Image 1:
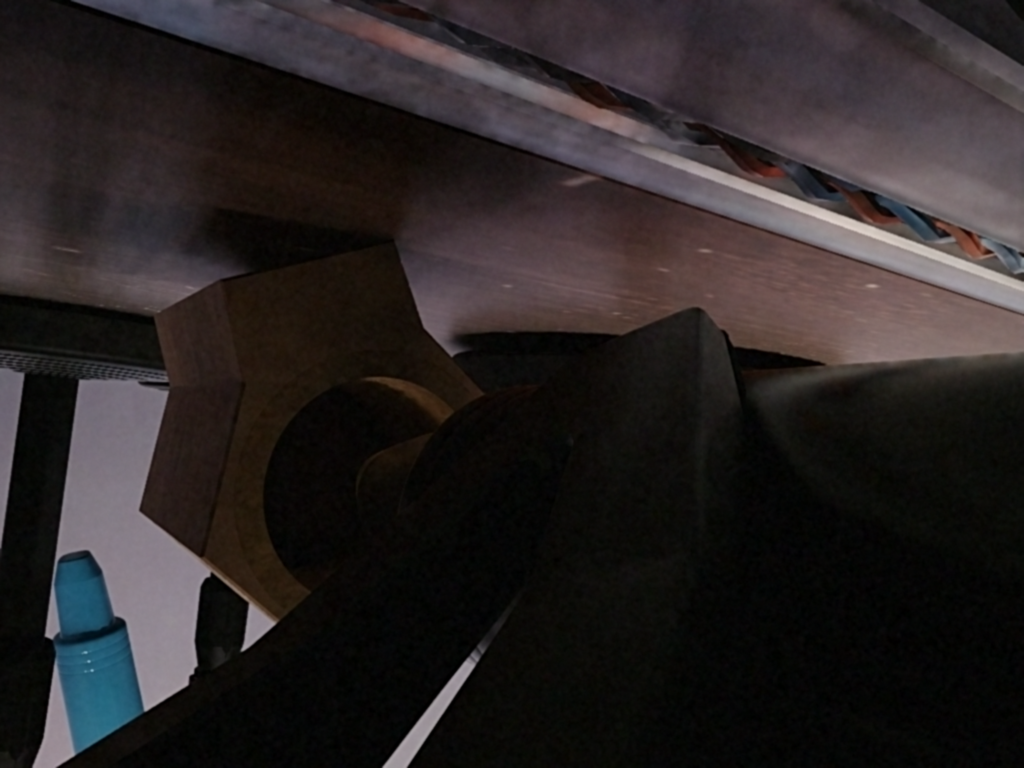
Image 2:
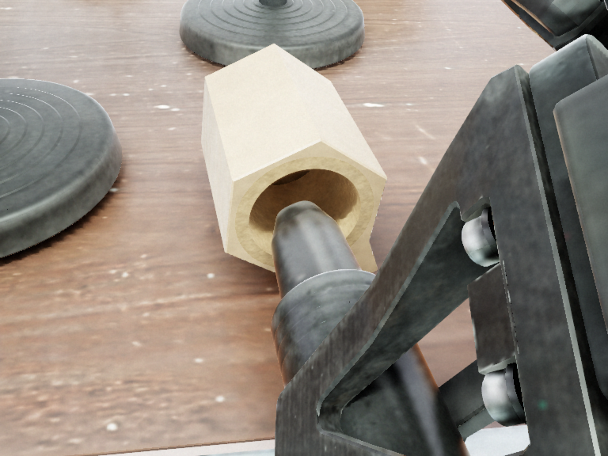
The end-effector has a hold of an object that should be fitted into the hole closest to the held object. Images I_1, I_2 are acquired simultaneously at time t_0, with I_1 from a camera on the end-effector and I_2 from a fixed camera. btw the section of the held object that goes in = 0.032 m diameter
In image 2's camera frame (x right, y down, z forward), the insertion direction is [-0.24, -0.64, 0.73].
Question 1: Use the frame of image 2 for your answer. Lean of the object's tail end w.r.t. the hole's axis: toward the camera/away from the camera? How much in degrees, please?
1° away
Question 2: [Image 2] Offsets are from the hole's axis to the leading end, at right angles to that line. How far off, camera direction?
1.6 mm too close to the camera.
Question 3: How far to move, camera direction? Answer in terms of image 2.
1.6 mm away from the camera.
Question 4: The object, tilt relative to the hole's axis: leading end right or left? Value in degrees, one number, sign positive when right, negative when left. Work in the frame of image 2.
1
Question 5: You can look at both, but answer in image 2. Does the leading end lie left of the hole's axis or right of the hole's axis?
left
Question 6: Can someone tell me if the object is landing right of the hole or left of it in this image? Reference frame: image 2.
It's landing left of it.
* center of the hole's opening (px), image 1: (379, 492)
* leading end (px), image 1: (401, 501)
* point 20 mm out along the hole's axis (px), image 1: (433, 505)
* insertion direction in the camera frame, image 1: [-0.48, 0.01, 0.88]
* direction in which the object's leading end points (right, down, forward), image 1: [-0.49, 0.03, 0.87]
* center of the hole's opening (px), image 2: (305, 216)
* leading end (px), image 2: (300, 222)
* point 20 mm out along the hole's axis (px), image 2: (323, 262)
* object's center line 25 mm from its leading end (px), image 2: (322, 283)
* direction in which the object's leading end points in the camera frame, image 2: [-0.23, -0.65, 0.73]
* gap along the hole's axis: 3.2 mm
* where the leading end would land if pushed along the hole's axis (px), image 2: (297, 215)
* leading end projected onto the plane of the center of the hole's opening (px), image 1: (393, 499)
